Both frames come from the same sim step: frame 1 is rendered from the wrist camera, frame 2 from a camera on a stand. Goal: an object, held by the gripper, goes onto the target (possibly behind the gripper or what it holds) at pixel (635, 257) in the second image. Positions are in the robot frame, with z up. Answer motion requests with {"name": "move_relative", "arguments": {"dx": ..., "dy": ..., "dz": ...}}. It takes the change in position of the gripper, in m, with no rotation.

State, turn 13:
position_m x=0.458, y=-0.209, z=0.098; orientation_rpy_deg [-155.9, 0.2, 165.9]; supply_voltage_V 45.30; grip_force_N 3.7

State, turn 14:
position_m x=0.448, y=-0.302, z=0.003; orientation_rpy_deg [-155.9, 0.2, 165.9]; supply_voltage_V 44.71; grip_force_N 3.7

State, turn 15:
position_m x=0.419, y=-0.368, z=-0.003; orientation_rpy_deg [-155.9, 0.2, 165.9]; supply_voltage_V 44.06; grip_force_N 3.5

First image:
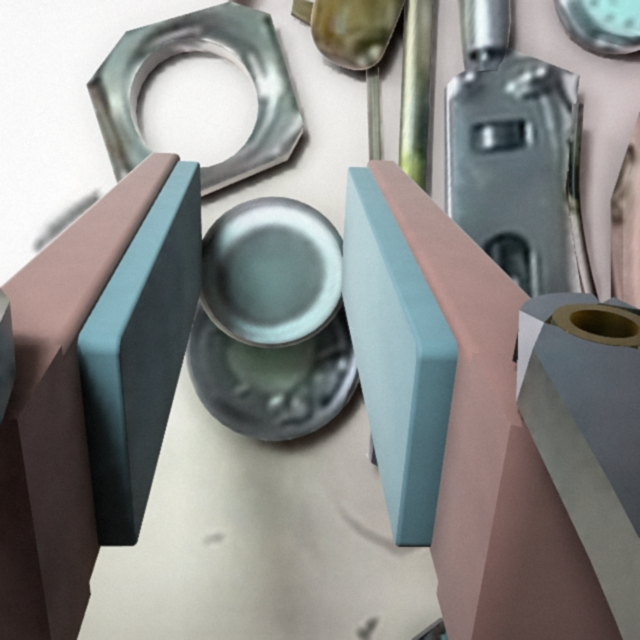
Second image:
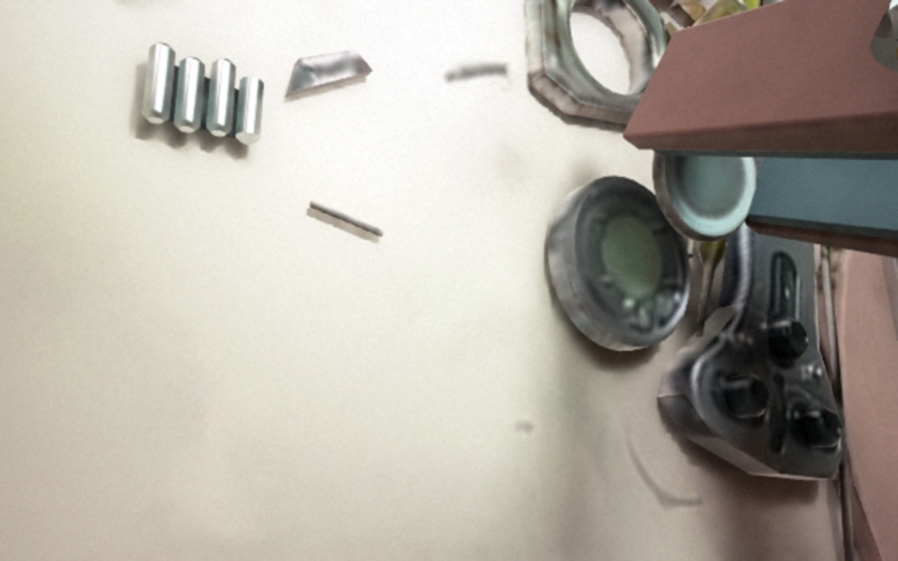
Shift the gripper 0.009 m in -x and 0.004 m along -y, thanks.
{"name": "move_relative", "arguments": {"dx": -0.009, "dy": -0.004, "dz": 0.000}}

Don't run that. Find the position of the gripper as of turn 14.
x=0.448, y=-0.302, z=0.003

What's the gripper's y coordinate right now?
-0.368
